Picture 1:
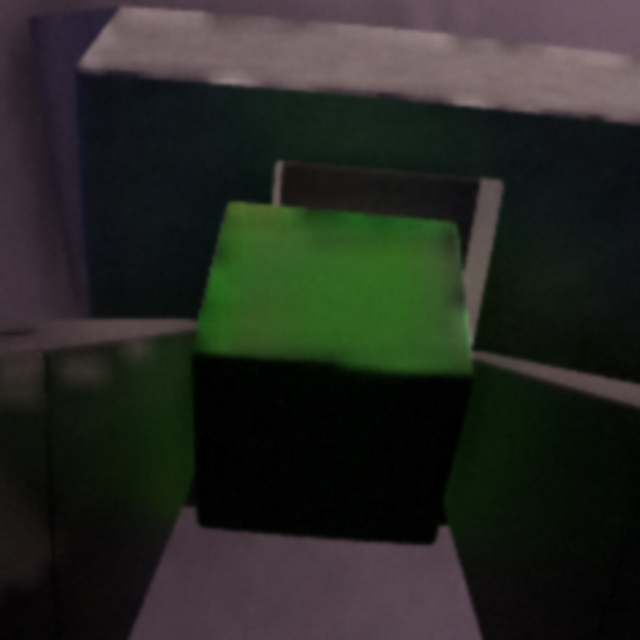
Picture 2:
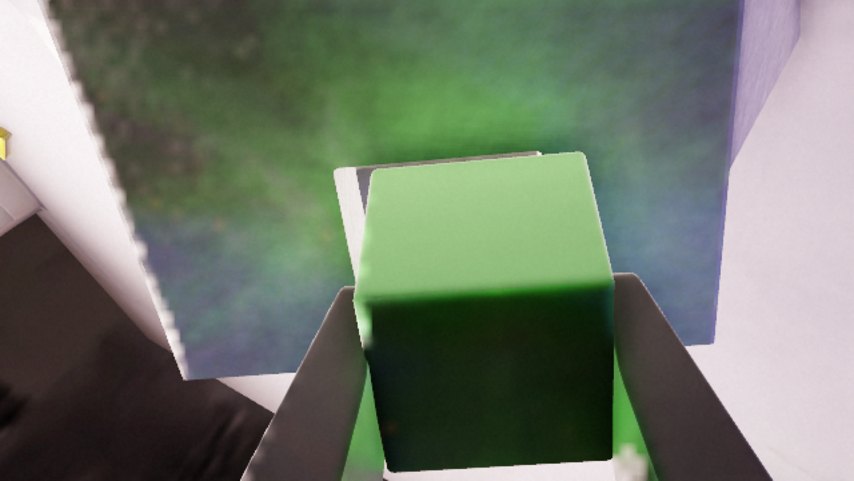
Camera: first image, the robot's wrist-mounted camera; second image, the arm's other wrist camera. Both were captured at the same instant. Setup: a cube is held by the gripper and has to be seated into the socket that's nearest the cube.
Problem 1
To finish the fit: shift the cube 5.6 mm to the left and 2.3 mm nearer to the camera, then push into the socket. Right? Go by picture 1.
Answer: No. That move goes the wrong way. Swing the cube's back end 2° nearer to the camera, pivoting on its leading end. Shift the cube 5.6 mm to the right and 2.3 mm nearer to the camera. Then push it straight in.
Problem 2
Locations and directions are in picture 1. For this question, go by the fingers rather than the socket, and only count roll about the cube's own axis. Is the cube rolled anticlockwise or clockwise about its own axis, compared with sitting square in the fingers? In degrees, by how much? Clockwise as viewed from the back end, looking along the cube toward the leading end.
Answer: 2° anticlockwise
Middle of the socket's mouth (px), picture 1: (379, 265)
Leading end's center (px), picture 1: (333, 300)
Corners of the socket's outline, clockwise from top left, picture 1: (274, 159), (505, 180), (470, 357), (265, 341)
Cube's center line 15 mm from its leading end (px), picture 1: (328, 382)
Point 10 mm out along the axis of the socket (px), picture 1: (379, 312)
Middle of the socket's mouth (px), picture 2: (447, 243)
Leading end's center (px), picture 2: (485, 245)
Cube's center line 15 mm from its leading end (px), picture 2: (488, 316)
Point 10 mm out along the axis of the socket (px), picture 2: (446, 289)
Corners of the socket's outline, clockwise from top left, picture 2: (331, 168), (542, 150), (550, 310), (364, 323)
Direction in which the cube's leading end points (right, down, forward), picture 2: [0.02, -0.57, 0.82]
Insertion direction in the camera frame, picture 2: [0.02, -0.60, 0.80]
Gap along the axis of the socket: 4.6 mm
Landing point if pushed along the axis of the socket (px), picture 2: (484, 225)
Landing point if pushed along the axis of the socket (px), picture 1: (334, 279)
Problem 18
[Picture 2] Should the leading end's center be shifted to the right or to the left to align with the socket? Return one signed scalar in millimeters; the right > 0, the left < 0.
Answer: -5.2
